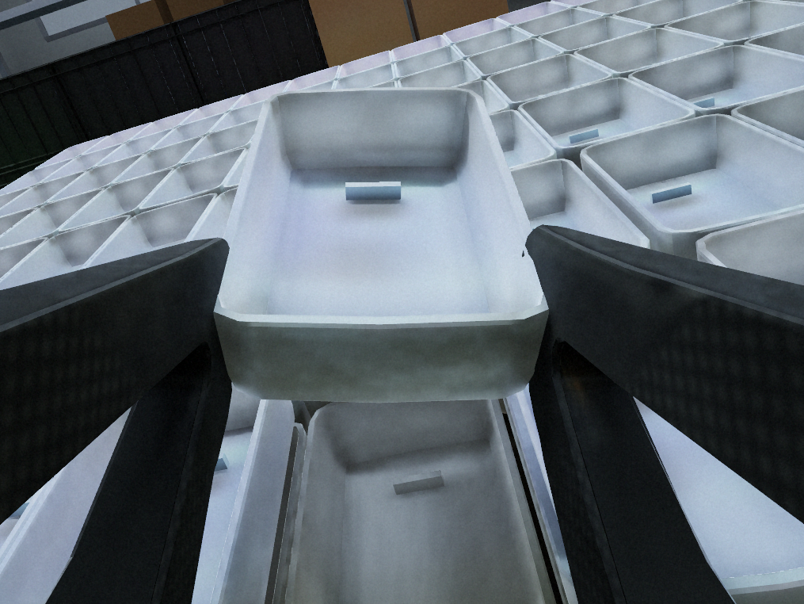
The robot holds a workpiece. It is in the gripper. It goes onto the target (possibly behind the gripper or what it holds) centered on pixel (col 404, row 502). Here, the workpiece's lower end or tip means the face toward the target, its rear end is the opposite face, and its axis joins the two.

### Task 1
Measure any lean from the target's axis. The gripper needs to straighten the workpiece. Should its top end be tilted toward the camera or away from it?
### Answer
away
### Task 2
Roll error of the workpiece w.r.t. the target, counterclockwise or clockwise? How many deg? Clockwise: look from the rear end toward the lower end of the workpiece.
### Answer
clockwise, 1 deg
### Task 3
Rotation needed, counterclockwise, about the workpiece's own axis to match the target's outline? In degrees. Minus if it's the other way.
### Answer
1
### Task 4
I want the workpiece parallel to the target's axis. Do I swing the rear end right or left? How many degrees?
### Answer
left, 12 deg
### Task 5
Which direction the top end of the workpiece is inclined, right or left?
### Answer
It is inclined to the right.
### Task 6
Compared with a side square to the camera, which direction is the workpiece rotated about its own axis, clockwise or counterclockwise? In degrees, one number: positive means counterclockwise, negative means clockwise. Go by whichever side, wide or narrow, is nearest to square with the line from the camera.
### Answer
1
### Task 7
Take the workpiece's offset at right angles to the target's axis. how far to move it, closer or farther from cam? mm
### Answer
closer, 11.8 mm
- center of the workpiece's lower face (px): [375, 265]
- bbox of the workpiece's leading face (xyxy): [243, 173, 517, 410]
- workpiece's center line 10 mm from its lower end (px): [374, 215]
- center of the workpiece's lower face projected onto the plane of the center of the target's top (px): [430, 438]
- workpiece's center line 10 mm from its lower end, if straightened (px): [357, 211]
